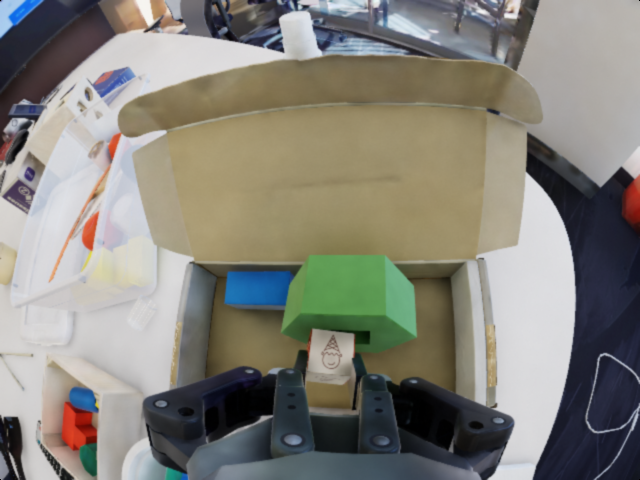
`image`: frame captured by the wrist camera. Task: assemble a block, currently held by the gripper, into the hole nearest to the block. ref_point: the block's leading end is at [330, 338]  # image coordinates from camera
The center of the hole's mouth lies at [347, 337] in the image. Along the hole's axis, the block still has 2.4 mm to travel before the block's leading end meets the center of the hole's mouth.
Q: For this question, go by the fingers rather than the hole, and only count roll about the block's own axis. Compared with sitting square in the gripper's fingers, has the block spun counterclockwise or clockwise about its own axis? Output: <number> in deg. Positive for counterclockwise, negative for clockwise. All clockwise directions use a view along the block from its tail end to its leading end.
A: -5

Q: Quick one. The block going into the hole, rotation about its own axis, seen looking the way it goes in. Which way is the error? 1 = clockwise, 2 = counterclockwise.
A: 1

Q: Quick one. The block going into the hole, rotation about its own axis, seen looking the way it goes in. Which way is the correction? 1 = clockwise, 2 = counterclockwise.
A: 2

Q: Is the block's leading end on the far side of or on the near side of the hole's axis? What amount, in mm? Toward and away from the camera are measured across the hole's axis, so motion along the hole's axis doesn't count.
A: Hard to tell from this view: somewhere between 4 mm to the near side and 6 mm to the far side. A closer look or another angle would help.

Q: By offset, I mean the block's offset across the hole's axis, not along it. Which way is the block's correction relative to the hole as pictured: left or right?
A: Right

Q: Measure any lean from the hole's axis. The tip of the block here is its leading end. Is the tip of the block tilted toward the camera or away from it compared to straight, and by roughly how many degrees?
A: Away from the camera, 4°
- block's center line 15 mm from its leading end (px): [328, 360]
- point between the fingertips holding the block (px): [328, 366]
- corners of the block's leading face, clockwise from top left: [311, 328], [355, 333], [346, 347], [307, 342]
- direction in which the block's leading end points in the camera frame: [0.10, -0.75, 0.65]
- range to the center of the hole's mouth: 18.7 cm
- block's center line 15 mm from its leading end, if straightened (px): [327, 360]
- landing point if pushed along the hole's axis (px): [330, 335]
